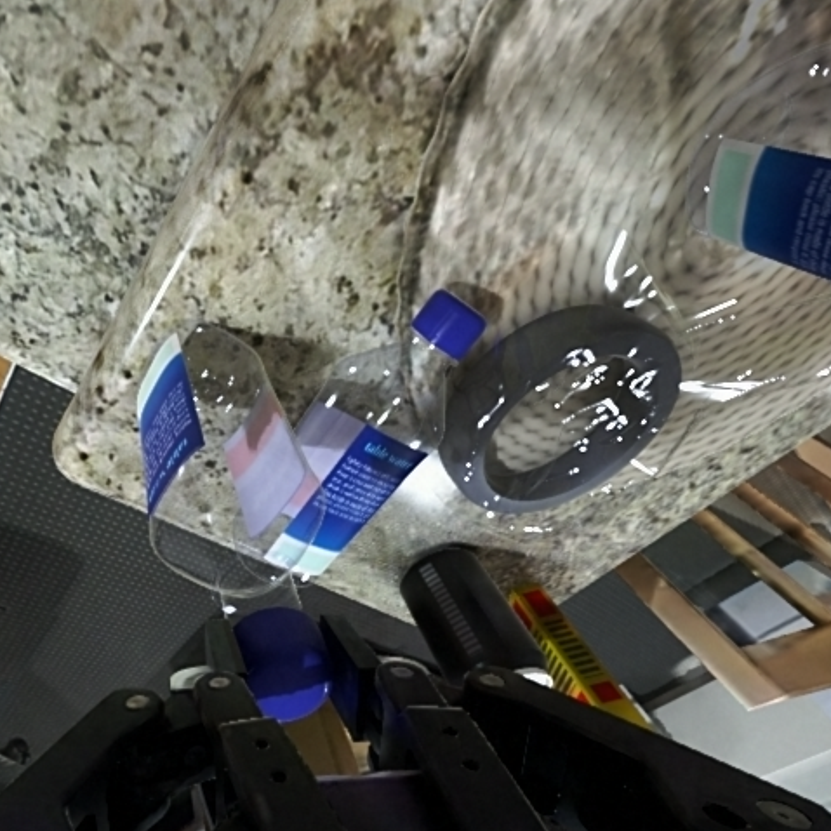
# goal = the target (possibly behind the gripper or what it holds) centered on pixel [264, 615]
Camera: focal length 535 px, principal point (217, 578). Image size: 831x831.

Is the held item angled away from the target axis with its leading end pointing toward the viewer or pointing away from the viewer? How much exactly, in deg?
away, 13 degrees

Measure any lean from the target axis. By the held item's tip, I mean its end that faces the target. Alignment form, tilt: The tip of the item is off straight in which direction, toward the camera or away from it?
The tip is off straight by 13° away from the camera.
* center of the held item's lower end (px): (272, 645)
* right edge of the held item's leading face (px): (320, 632)
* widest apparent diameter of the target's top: 76 px
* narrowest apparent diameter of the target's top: 47 px
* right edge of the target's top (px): (301, 605)
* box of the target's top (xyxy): [226, 589, 301, 639]
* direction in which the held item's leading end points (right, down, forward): [-0.10, -0.55, 0.83]
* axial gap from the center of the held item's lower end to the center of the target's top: 1.23 cm
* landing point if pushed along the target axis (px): (264, 616)
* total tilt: 13 degrees
